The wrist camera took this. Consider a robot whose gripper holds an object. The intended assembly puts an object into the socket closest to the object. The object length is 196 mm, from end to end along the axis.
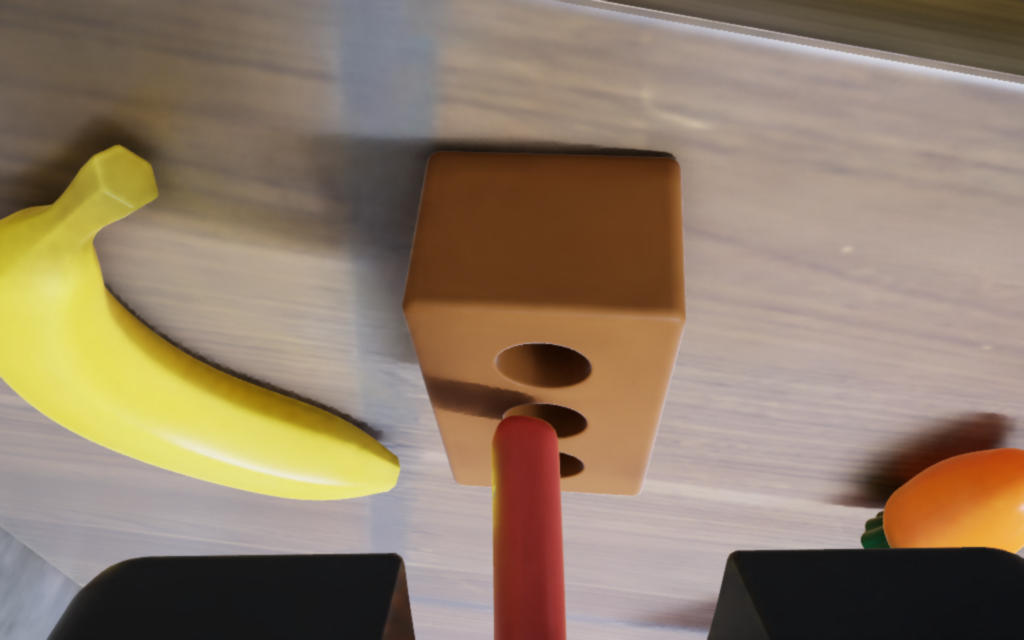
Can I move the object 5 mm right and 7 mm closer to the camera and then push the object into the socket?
Not yet. That move goes the wrong way. Swing the object's rear end 9.9 degrees farther from the camera, pivoting on its leading end. Move the object 5 mm right and 7 mm farther from the camera. Then push it straight in.
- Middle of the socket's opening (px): (544, 421)
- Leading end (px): (524, 424)
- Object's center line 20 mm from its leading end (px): (519, 502)
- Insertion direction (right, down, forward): [0.08, -0.85, 0.52]
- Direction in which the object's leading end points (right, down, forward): [0.06, -0.75, 0.66]
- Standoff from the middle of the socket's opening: 4 mm
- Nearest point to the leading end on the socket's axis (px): (543, 438)
